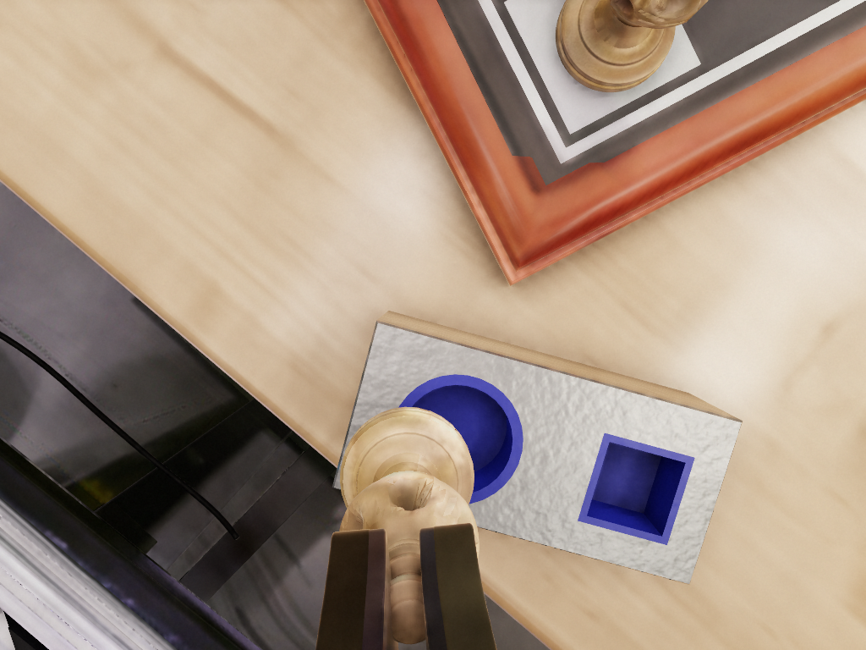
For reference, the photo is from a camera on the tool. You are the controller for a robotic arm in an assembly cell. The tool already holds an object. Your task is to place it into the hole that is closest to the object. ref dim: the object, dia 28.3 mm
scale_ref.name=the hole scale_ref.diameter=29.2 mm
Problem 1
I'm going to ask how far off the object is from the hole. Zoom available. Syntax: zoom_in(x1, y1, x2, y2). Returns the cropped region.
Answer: zoom_in(150, 180, 620, 650)
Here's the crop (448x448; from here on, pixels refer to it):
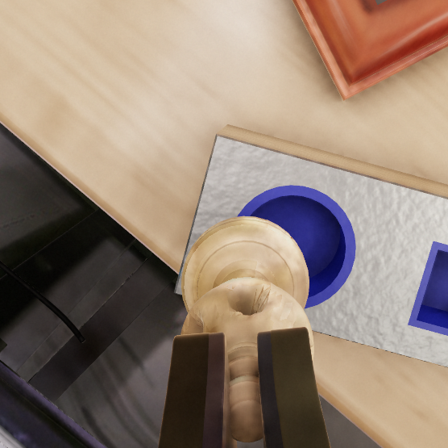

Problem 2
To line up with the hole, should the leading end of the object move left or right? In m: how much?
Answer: right, 0.011 m

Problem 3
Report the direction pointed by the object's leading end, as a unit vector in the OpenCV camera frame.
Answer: [-0.04, -0.03, 1.00]

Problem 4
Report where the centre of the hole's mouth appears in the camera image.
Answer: x=292, y=248

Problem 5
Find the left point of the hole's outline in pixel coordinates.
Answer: x=238, y=245

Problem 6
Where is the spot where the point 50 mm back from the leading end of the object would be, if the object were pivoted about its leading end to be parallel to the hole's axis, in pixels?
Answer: x=226, y=380

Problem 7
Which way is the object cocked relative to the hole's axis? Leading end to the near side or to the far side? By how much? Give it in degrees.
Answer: far side, 4°

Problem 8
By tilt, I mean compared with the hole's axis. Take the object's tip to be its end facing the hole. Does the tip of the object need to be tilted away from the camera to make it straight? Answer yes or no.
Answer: no

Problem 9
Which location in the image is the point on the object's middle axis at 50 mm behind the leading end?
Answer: x=244, y=361

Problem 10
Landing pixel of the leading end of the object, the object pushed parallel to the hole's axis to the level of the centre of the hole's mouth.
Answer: x=250, y=245

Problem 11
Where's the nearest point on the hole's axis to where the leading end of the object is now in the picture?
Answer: x=294, y=279

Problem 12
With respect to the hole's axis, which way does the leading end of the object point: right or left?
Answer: left

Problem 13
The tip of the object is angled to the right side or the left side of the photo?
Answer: It is angled to the left side.

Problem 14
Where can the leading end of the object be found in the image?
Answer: x=245, y=276
